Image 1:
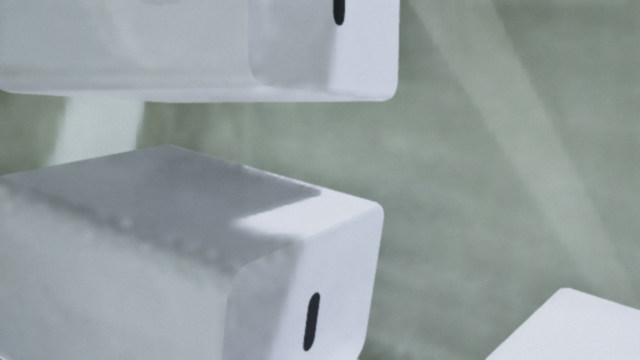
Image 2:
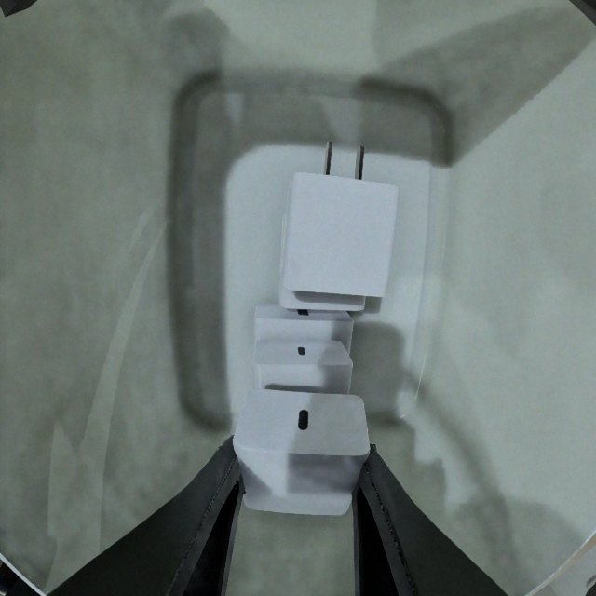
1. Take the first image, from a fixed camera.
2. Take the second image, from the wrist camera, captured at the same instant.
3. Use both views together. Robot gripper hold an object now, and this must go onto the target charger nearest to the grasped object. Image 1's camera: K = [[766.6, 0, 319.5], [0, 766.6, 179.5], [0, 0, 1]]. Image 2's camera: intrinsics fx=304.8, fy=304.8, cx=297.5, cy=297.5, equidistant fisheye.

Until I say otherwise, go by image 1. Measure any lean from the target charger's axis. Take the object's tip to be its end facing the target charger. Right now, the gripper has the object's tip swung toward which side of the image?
Right

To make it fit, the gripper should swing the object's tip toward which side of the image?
Left

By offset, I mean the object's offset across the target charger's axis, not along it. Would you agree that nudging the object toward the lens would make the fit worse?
No

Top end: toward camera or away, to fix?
toward

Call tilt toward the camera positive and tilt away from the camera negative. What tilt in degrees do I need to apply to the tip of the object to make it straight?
-12°

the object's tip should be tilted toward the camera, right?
no
